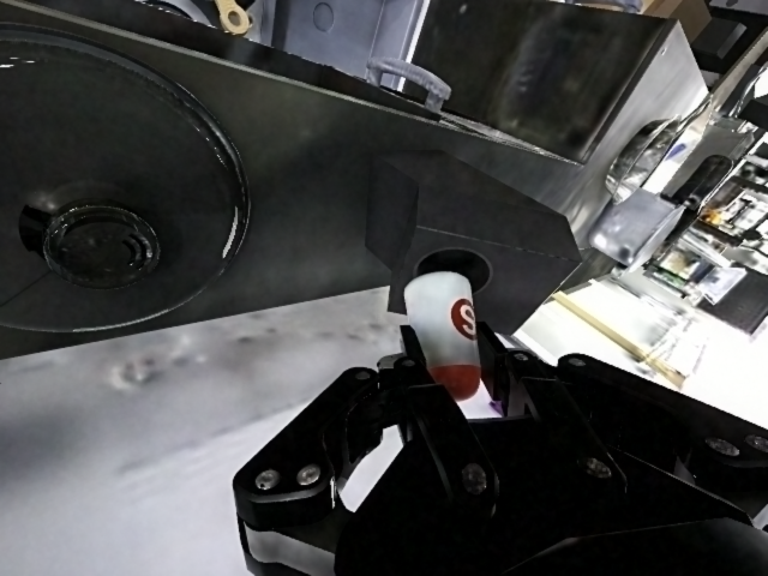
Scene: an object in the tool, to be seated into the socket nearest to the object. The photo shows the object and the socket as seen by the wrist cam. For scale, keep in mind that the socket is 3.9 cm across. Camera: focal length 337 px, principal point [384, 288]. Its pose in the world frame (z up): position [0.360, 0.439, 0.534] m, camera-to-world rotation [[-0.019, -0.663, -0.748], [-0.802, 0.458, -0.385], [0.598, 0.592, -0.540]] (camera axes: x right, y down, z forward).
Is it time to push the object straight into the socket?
Not yet. Tilt the object's back end 8° left and 14° closer to the camera, pivoting on its leading end. Move the object 8.5 mm right. Then guide it straight in.

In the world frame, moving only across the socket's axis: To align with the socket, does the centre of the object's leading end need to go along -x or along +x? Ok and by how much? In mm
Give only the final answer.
+x, 0.8 mm

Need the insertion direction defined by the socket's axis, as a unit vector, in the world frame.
[0.04, -0.68, -0.73]
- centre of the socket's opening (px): [452, 275]
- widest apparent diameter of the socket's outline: 73 px
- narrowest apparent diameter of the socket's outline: 48 px
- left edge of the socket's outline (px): [416, 275]
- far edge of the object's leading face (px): [435, 297]
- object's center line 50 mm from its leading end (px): [450, 380]
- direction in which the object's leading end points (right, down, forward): [-0.06, -0.89, 0.45]
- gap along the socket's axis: 6.9 mm
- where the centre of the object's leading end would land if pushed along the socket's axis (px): [436, 275]
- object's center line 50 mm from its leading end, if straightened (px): [434, 371]
